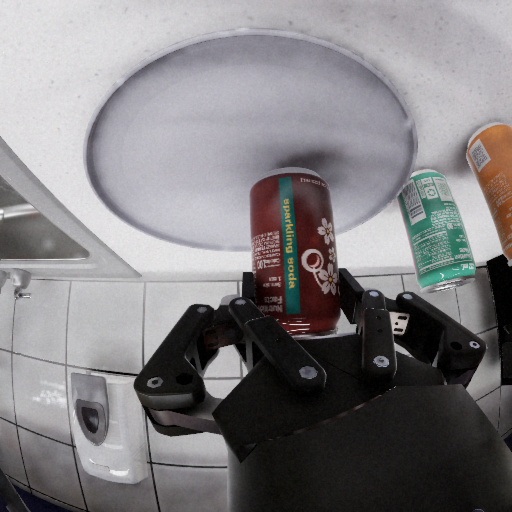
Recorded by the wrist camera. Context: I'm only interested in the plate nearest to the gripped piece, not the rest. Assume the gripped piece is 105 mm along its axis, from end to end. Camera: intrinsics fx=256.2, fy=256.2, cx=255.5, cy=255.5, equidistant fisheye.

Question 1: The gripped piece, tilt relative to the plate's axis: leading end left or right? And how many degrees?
2° right
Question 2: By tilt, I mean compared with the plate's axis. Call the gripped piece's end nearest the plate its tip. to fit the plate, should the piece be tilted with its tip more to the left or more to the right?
left
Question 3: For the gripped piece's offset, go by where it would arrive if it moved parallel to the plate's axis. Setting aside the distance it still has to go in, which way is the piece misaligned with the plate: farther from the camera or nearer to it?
Nearer
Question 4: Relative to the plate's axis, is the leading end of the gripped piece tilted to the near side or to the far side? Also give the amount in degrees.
10° to the near side
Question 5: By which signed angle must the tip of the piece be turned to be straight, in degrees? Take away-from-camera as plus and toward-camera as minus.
+10°
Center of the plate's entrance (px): [252, 194]
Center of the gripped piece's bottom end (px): [288, 181]
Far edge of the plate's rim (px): [263, 250]
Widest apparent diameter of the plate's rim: 327 px
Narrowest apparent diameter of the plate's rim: 212 px
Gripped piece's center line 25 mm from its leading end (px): [291, 214]
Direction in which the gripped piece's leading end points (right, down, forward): [-0.03, -0.99, 0.16]
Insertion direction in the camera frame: [-0.05, -0.94, 0.33]
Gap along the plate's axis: 5 mm
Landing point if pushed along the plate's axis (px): [288, 176]
